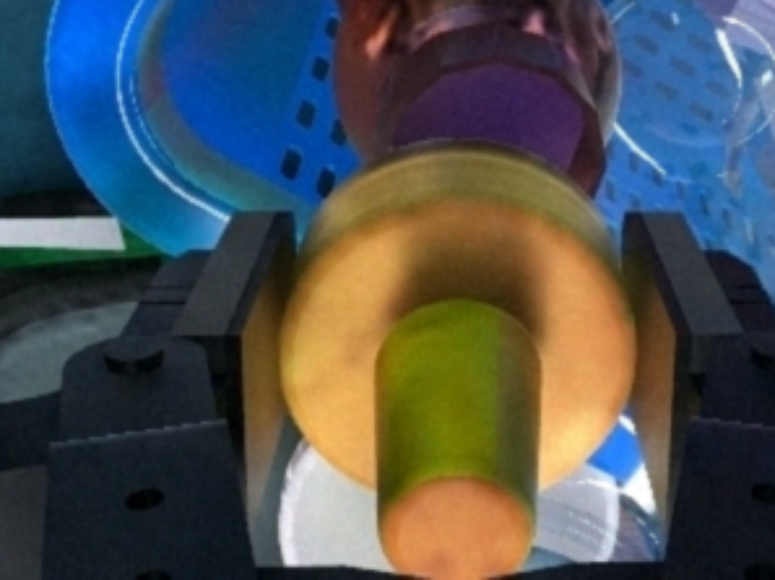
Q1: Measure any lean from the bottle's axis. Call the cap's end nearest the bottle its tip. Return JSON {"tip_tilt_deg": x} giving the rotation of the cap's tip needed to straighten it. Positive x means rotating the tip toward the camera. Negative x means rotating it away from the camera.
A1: {"tip_tilt_deg": 1.7}
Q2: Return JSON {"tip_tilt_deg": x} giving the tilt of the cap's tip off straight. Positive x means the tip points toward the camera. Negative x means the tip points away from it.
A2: {"tip_tilt_deg": -1.7}
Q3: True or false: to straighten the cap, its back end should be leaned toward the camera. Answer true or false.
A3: false
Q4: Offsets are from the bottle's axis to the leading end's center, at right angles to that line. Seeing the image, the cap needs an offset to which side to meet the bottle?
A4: The right
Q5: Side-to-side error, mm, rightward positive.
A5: -6.8 mm
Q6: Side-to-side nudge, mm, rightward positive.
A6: 6.8 mm
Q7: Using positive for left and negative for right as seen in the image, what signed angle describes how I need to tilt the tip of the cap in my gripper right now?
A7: 3.0°
